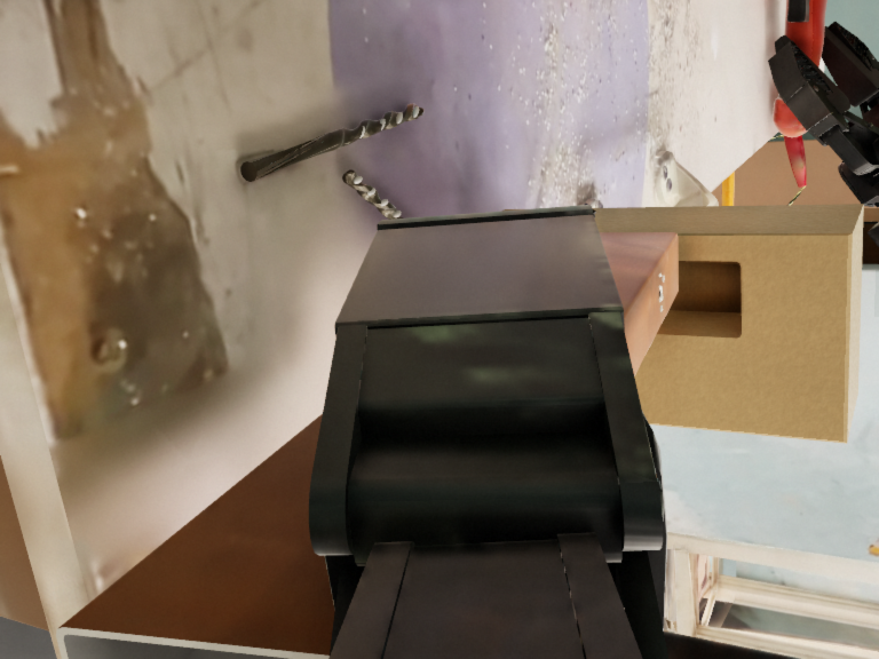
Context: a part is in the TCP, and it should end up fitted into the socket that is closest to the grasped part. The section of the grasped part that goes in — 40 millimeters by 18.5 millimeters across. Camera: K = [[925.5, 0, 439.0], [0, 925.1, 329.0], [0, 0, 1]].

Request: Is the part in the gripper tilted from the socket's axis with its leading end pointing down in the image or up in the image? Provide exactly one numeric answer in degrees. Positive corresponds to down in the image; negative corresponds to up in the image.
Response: 1
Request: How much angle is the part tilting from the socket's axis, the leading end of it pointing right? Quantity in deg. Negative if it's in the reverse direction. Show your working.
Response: Leading end at (609, 263)
50 mm back along its center line: (567, 313)
If it were straight, that would be at (548, 314)
The difference has a component of 19.0 px right
At about 3.83 px/mm, that's 19.0 / 3.83 = 5.0 mm
Its rear end leans asin(5.0 / 50) = 6° that way, so its leading end points left
So: -6
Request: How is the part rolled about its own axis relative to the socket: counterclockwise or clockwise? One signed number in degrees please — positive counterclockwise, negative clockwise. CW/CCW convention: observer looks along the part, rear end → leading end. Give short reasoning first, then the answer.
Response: Across its leading end, its midline runs from (543, 262) to (678, 263)
Matched to the socket, that would run from (543, 264) to (678, 262)
So it's rolled about 1° clockwise
So: -1
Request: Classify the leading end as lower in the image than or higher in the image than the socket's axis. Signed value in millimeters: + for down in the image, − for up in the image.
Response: -10.0
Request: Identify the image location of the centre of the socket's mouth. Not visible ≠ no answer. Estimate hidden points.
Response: (663, 298)
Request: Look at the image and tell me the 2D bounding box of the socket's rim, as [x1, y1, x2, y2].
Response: [589, 259, 741, 338]
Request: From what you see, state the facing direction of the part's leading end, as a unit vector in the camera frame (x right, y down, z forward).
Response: [0.37, -0.31, 0.88]
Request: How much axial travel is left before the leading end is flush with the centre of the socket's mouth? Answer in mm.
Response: 5.2 mm
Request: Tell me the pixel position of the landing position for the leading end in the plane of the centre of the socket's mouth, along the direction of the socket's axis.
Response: (614, 258)
